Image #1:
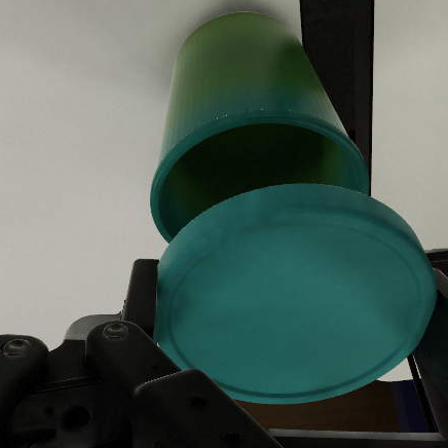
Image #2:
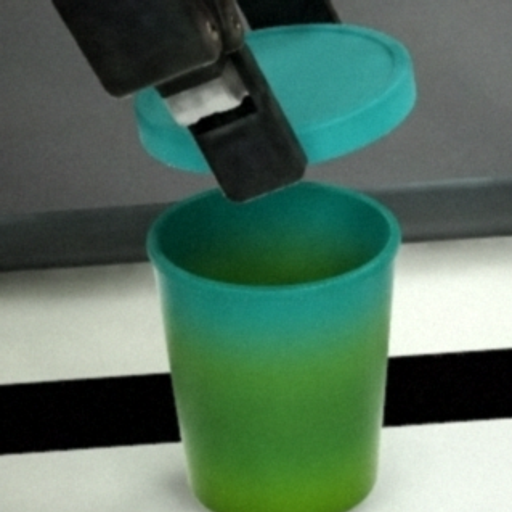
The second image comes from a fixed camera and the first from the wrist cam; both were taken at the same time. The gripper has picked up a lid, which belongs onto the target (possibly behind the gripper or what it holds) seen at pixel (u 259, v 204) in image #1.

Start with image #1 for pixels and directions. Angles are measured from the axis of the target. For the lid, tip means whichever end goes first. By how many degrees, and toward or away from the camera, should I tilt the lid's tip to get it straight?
8 degrees, toward the camera.
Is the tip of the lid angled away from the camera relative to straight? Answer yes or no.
yes
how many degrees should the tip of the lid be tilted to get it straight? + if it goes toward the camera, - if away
+8°
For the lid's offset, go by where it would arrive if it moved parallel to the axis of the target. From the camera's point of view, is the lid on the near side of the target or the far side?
The far side.
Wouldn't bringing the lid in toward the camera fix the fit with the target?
Yes
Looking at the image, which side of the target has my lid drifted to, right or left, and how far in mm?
Right, 3.9 mm
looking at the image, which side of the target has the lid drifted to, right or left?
right
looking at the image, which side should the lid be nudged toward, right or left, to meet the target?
left
